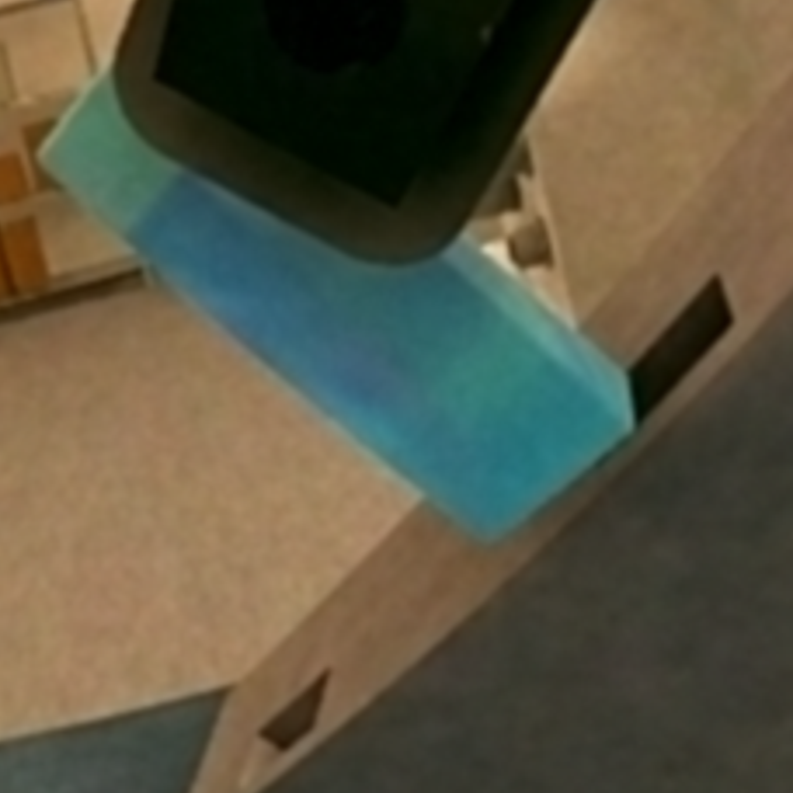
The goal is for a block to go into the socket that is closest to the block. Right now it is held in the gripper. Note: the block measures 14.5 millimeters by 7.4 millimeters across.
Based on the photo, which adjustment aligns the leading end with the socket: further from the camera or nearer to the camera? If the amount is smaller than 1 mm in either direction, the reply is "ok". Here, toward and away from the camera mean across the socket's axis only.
further

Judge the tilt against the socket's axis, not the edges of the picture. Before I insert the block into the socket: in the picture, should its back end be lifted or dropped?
Dropped

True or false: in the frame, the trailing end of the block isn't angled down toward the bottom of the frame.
True

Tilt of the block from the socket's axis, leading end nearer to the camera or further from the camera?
further

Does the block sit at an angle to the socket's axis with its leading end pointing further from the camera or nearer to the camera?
further

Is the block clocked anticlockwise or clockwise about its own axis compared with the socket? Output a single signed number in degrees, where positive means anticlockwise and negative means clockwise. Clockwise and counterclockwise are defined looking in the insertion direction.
1

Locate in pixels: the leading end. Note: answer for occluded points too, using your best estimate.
[560, 462]

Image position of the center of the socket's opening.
[658, 369]

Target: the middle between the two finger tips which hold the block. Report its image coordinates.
[347, 46]

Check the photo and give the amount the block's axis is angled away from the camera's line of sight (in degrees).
66

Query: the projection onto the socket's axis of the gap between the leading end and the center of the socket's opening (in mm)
4.2

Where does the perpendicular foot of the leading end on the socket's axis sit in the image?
[617, 341]

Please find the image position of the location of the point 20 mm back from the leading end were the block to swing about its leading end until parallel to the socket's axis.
[331, 312]

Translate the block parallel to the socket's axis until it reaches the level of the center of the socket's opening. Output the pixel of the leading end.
[604, 490]

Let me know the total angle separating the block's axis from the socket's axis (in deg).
7
